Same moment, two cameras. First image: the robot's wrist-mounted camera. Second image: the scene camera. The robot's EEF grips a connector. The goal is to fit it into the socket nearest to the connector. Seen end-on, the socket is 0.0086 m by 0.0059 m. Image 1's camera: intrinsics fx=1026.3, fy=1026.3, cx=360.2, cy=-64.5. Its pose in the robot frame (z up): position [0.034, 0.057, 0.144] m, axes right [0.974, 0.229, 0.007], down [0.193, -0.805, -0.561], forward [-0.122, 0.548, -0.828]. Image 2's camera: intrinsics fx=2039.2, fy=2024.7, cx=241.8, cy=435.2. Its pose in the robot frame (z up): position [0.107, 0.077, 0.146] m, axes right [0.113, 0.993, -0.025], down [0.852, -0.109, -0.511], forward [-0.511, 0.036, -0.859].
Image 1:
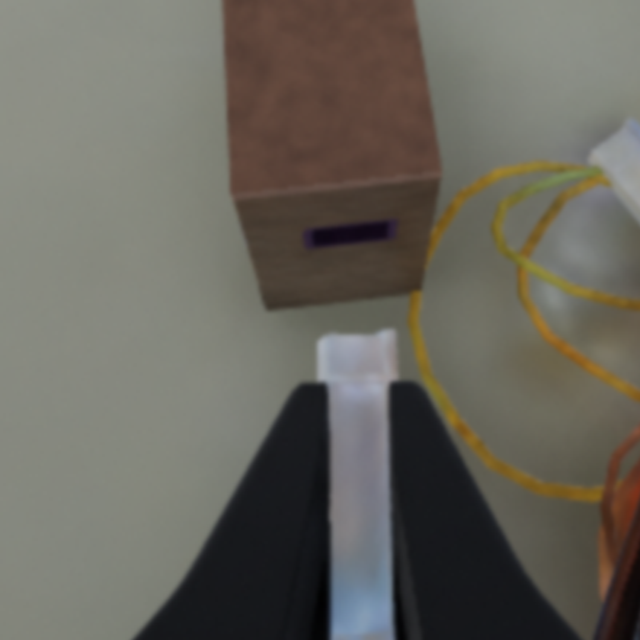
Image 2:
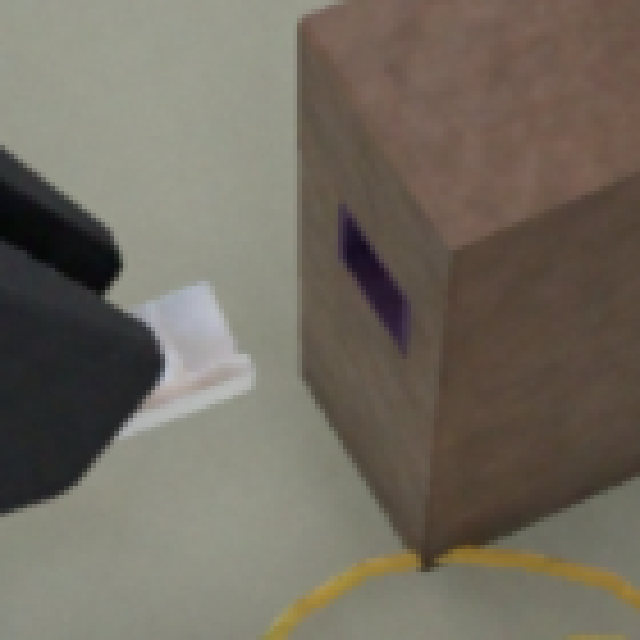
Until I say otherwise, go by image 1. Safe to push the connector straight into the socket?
No. Swing the connector's back end 5° right and 4° towards the camera, pivoting on its leading end. Turn it 16° counterclockwise, as seen from its back end. Then slide it straight in.

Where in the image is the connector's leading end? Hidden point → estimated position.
x=356, y=331

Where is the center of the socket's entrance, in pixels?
x=350, y=234

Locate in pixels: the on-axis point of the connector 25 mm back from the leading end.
x=360, y=610

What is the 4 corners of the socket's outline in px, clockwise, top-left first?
x=311, y=230, x=388, y=221, x=387, y=238, x=313, y=246

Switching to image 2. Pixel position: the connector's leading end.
x=235, y=332

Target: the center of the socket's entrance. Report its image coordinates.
x=373, y=279

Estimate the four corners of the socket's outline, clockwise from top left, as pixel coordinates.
x=345, y=210, x=404, y=299, x=400, y=347, x=344, y=259

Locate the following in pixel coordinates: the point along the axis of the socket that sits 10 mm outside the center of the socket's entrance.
x=244, y=333

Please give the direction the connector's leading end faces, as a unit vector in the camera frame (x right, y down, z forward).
[0.93, -0.35, 0.10]

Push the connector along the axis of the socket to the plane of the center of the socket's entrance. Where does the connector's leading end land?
x=370, y=275

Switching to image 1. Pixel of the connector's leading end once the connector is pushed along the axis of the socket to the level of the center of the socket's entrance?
x=346, y=235
